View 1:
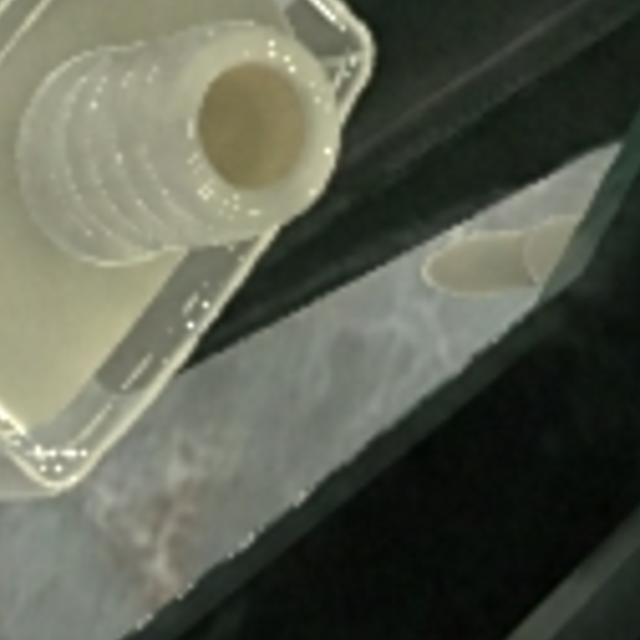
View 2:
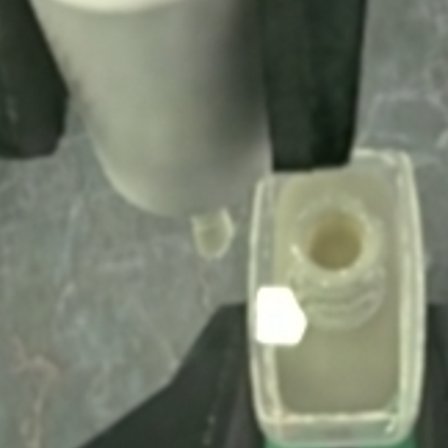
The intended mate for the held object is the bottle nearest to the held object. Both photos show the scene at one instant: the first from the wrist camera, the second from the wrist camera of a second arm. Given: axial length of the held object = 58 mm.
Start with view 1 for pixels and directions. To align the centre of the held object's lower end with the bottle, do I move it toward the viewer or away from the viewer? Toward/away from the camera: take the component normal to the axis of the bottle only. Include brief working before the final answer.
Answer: View 1: leading end at (441, 270), bottle at (257, 125)
View 2: leading end at (217, 248), bottle at (334, 240)
Let g be the gap along the axis, d the offset away from view 1's camera, and s the offset downward in view 1
s ≈ 9.2 mm
In view 1 it looks 7.9 mm out along the axis: 0.57 g + 0.82 d - 0.04 s = 7.9
In view 2 it looks 0.2 mm out along the axis: 0.31 g - 0.69 d + 0.65 s = 0.2
Solving: g = 1.5 mm, d = 9.0 mm
=> toward
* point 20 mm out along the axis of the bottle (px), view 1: (495, 70)
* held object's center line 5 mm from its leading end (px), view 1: (494, 263)
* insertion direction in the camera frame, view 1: [-0.54, 0.07, 0.84]
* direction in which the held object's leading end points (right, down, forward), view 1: [-0.48, 0.05, 0.87]
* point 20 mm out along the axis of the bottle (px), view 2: (329, 172)
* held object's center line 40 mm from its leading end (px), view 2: (168, 55)
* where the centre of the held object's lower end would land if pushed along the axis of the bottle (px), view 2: (219, 252)
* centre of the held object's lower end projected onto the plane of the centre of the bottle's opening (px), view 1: (423, 272)
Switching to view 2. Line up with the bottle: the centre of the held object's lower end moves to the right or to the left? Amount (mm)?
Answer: right, 12.7 mm
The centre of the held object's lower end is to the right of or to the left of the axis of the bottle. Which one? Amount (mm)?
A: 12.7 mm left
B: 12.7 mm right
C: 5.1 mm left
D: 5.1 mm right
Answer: A
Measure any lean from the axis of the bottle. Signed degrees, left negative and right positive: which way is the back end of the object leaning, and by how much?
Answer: +3°
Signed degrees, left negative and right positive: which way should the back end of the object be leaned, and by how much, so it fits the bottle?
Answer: -3°
